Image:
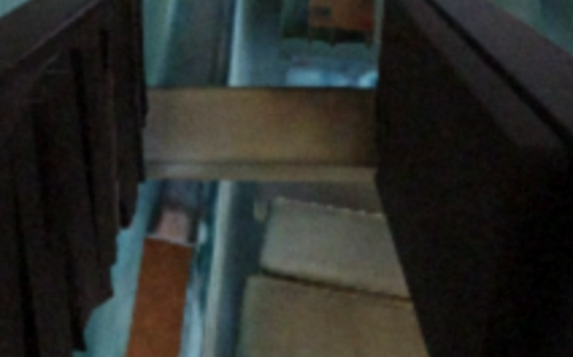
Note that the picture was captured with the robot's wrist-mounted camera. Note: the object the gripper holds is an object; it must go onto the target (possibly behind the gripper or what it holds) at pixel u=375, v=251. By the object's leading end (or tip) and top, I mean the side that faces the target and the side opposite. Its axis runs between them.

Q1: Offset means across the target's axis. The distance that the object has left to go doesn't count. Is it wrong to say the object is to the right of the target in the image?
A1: Yes
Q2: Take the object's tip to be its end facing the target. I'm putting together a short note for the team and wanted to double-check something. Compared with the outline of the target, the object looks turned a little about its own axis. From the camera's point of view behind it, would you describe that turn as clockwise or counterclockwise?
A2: Counterclockwise
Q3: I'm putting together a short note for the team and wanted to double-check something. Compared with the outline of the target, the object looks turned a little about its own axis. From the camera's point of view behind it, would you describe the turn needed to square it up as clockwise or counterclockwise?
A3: Clockwise
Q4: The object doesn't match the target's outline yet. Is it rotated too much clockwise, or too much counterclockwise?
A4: It's rotated too much counterclockwise.
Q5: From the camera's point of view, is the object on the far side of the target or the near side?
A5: The far side
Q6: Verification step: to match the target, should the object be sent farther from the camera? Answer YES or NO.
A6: NO
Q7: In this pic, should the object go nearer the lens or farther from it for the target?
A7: Nearer
